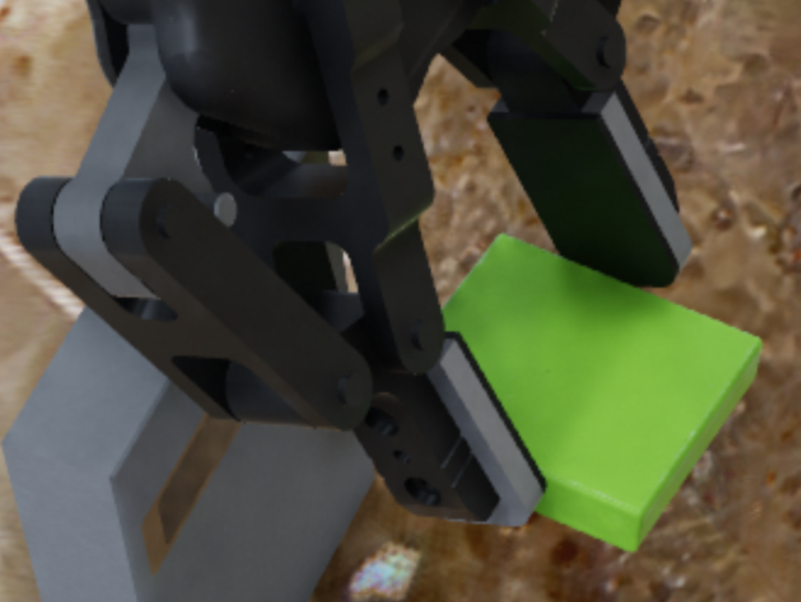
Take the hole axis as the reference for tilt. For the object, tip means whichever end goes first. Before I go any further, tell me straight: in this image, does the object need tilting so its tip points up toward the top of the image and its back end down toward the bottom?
No

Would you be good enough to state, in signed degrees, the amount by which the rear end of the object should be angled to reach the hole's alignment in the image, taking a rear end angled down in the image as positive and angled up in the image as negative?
-7°

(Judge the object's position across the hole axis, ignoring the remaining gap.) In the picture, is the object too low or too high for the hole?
It's too high in the picture.

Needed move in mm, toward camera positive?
15 mm

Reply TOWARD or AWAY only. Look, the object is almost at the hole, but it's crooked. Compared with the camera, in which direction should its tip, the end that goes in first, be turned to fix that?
AWAY

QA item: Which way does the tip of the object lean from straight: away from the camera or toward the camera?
The tip leans 3° toward the camera.
